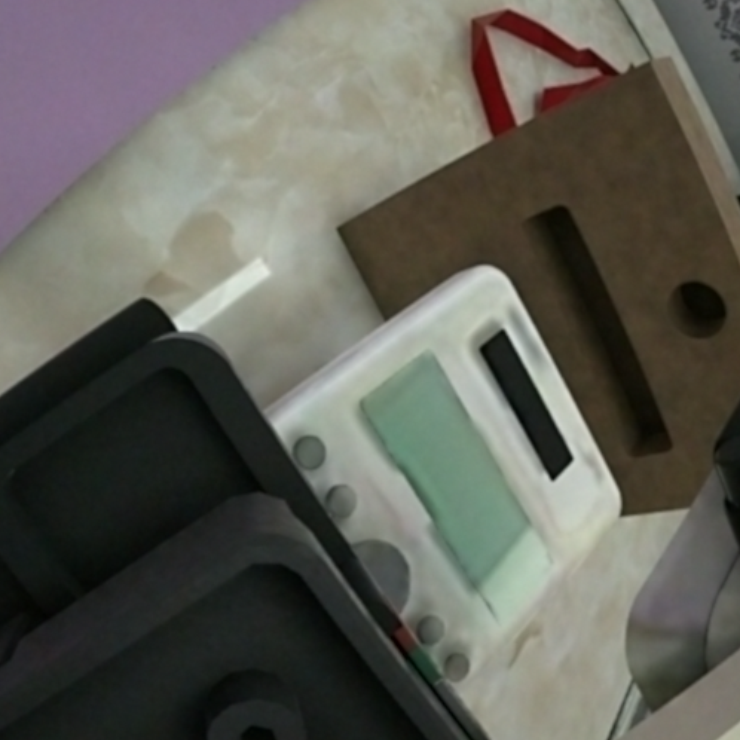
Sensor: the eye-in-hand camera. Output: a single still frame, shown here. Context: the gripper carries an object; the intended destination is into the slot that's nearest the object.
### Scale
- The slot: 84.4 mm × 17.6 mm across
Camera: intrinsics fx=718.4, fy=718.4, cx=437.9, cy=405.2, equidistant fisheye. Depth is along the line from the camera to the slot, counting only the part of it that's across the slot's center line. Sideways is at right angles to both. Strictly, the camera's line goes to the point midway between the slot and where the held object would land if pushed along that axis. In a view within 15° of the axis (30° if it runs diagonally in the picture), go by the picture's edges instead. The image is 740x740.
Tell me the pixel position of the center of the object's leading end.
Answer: x=555, y=391
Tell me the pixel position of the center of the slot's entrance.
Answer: x=601, y=338
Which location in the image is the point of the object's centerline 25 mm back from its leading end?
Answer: x=495, y=447
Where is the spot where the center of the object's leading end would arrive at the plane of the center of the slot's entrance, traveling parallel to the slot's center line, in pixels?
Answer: x=606, y=334
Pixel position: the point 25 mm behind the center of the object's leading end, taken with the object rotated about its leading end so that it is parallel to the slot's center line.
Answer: x=510, y=439
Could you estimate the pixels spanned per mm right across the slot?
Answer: 3.3
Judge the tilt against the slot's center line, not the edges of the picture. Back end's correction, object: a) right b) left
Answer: a
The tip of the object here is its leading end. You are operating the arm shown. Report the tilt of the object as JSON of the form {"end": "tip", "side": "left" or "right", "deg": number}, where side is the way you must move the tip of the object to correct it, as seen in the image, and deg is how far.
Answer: {"end": "tip", "side": "left", "deg": 3}
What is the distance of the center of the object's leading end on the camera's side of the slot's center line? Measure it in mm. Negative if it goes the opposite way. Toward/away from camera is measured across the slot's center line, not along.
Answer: 2.1
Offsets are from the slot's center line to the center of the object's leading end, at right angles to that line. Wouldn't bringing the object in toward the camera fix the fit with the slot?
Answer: No
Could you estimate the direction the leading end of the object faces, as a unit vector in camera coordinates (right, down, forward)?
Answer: [0.67, -0.55, 0.50]
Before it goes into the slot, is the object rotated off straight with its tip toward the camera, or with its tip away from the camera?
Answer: It's rotated with its tip toward the camera.
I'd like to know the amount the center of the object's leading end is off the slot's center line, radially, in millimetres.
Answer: 2.2
